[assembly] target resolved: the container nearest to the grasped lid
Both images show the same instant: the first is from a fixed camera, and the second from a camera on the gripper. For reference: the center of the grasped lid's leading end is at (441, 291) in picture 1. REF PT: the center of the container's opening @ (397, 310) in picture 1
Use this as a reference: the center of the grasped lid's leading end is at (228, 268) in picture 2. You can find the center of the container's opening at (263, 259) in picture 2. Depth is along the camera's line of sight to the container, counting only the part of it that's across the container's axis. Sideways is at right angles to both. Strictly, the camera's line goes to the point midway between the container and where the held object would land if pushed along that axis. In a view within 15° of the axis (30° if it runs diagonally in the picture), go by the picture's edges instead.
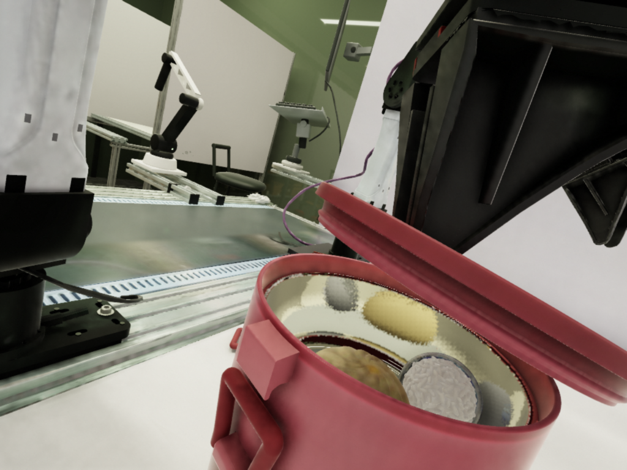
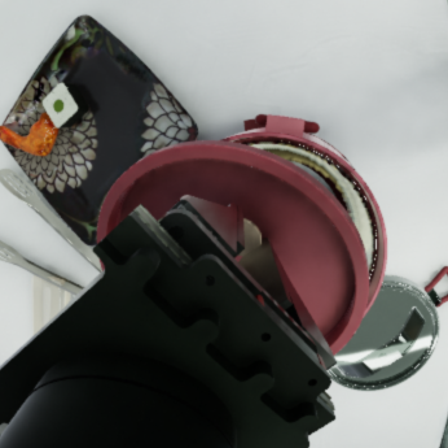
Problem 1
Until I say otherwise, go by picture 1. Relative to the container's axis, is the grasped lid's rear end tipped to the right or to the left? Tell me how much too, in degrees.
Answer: right, 10.2°
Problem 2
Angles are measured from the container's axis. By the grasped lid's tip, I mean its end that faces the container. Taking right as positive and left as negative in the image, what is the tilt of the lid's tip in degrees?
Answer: -10.2°
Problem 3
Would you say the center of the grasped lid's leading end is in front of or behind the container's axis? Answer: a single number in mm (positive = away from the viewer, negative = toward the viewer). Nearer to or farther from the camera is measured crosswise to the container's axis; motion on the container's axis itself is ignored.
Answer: -6.1
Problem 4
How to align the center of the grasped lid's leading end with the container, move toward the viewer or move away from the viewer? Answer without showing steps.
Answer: away
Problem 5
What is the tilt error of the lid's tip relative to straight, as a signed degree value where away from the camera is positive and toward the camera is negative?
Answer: -10.9°
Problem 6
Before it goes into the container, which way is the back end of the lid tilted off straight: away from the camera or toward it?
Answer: The back end is tilted 10.9° away from the camera.
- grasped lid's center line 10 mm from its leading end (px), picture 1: (453, 273)
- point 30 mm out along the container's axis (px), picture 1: (418, 256)
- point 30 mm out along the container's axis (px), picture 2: (257, 280)
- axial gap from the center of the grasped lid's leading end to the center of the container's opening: 19.6 mm
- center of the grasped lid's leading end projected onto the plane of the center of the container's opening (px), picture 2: (235, 255)
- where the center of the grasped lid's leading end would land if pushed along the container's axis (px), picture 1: (426, 328)
